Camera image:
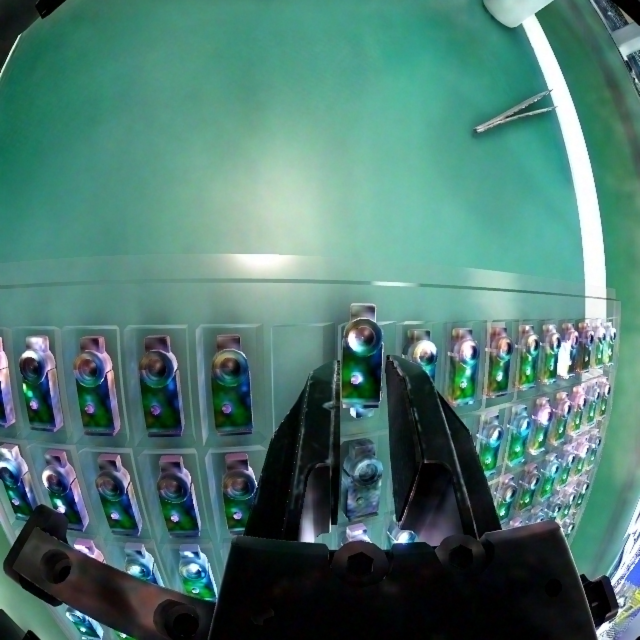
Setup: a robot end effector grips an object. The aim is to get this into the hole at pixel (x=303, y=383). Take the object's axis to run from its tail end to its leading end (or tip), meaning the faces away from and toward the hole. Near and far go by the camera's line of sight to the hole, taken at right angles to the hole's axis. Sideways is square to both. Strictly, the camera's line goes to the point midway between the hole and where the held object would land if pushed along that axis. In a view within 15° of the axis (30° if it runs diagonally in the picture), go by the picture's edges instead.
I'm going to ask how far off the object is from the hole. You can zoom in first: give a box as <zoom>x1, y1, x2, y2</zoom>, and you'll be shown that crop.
<zoom>230, 200, 490, 460</zoom>
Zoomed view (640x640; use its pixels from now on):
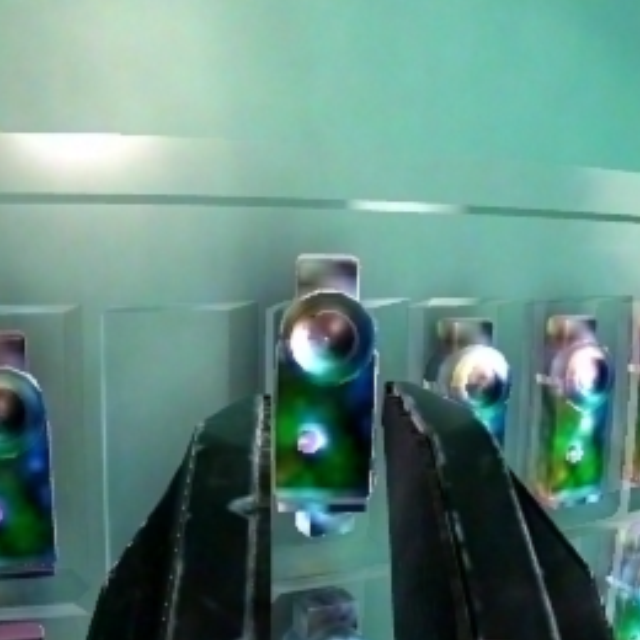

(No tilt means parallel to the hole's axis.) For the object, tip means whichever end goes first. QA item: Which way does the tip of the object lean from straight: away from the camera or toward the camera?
The tip leans 15.9° away from the camera.

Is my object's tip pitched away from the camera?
Yes.

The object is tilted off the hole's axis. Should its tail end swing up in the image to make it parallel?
Yes

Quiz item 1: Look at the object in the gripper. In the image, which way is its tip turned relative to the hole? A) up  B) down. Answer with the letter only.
A

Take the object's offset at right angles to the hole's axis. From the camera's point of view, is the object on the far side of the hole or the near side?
The far side

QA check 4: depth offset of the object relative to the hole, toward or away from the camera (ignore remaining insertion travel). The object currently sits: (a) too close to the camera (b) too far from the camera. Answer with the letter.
b

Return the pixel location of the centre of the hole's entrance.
[181, 452]

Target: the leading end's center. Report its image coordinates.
[323, 376]

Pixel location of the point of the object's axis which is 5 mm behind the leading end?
[325, 384]

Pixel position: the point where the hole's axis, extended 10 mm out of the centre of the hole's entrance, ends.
[201, 471]

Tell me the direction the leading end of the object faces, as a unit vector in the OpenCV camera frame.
[0.07, -0.12, 0.99]

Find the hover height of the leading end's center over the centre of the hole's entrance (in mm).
5 mm

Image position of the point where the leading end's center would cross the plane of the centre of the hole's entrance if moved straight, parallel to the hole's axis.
[309, 371]

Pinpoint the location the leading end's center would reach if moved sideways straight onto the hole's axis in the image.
[190, 460]

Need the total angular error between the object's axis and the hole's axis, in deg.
21.1 degrees
